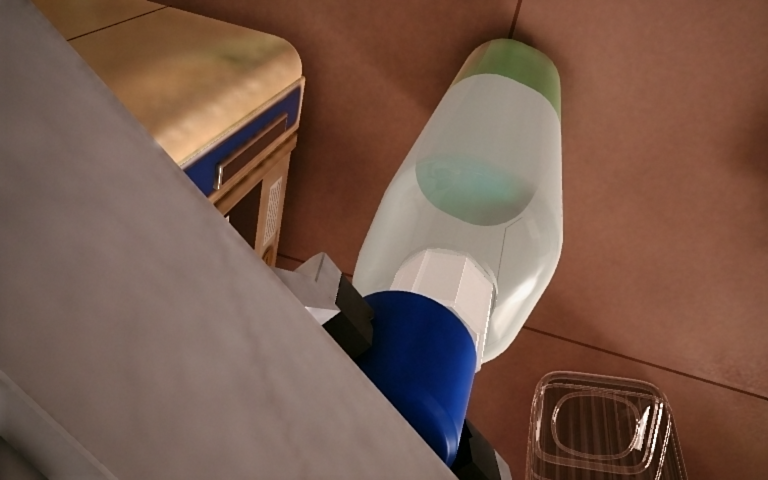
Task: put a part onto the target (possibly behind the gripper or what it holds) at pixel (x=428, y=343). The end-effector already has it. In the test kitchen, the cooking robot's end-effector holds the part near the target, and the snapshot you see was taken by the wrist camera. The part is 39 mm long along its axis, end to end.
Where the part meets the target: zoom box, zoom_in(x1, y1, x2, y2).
zoom_in(290, 190, 540, 440)
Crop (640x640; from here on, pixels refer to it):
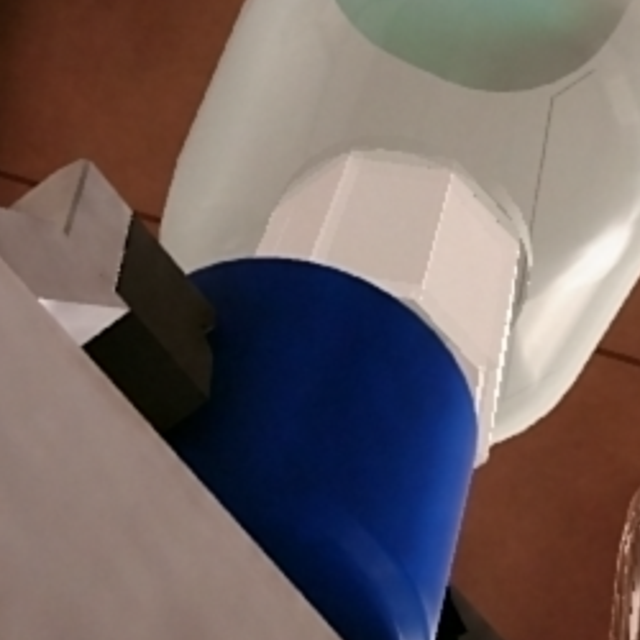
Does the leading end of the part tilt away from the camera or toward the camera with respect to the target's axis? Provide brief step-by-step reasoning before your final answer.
If it were straight, the part would be seen about 37° from end-on
It's seen about 41° from end-on
Its tail end leans 41 - 37 = 4° away from the camera, so its leading end points toward the camera
Answer: toward
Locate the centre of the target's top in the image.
(354, 392)
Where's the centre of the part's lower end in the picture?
(297, 404)
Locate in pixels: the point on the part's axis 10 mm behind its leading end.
(265, 489)
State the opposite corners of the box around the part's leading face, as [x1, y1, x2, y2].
[124, 251, 478, 543]
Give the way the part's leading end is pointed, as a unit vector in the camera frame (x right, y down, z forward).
[0.26, -0.49, 0.83]
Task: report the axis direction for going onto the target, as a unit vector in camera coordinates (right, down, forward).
[0.23, -0.43, 0.87]
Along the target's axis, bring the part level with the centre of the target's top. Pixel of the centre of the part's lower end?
(305, 381)
